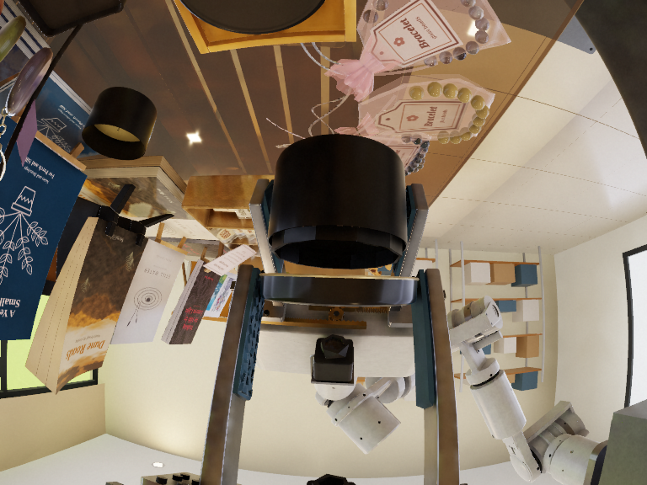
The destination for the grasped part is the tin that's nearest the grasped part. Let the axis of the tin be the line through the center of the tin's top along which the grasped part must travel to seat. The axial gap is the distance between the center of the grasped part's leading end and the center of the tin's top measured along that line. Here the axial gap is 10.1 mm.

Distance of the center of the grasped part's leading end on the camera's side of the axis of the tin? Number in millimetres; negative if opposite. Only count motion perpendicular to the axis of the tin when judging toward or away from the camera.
8
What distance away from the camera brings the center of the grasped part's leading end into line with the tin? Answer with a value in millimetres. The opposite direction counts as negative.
8
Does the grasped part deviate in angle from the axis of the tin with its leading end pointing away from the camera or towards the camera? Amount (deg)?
Towards, 8 degrees
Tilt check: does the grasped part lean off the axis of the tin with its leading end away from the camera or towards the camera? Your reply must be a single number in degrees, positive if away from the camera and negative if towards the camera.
-8
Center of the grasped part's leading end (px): (339,277)
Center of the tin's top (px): (336,257)
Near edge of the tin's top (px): (337,239)
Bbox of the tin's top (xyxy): [272, 239, 402, 269]
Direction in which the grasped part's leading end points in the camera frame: [0.03, -0.99, 0.13]
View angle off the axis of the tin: 77 degrees
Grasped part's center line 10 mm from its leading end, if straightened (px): (338,300)
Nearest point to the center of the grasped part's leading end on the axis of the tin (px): (335,279)
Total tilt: 8 degrees
